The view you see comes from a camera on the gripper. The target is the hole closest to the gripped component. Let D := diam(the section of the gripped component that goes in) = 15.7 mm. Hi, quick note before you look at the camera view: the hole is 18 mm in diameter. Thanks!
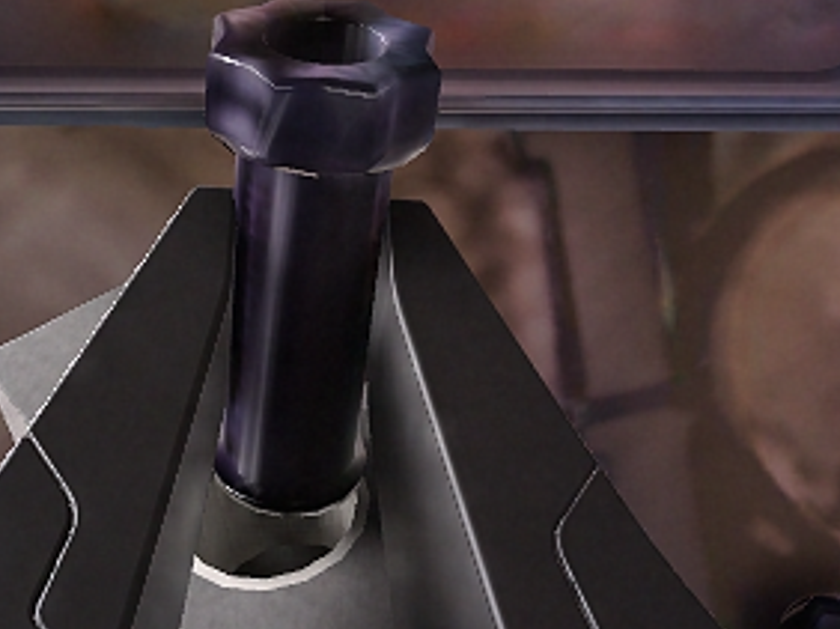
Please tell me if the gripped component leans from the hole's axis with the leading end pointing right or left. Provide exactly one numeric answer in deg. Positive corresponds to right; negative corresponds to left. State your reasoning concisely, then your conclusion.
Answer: Leading end at (287,465)
30 mm back along its center line: (310,211)
If it were straight, that would be at (235,232)
The difference has a component of 79.1 px right
At about 11.47 px/mm, that's 79.1 / 11.47 = 6.9 mm
Its back end leans asin(6.9 / 30) = 13° that way, so its leading end points left
Answer: -13

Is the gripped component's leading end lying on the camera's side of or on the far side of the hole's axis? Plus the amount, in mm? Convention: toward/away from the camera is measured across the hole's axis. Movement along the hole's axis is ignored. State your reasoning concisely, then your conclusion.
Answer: Leading end at (287,465), hole at (268,507)
Gap along the axis ≈ 2.9 mm
Pushed straight in, it lands at (291,484)
Its miss has a component of 16.8 px away from the camera
Scale that way ≈ 7.22 px/mm
Offset = 16.8 / 7.22 = 2.3 mm
Answer: 2.3 mm to the far side

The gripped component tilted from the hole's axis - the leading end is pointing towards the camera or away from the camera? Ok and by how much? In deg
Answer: 4° towards
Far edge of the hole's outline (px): (254,444)
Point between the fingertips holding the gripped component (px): (322,215)
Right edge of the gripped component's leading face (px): (363,460)
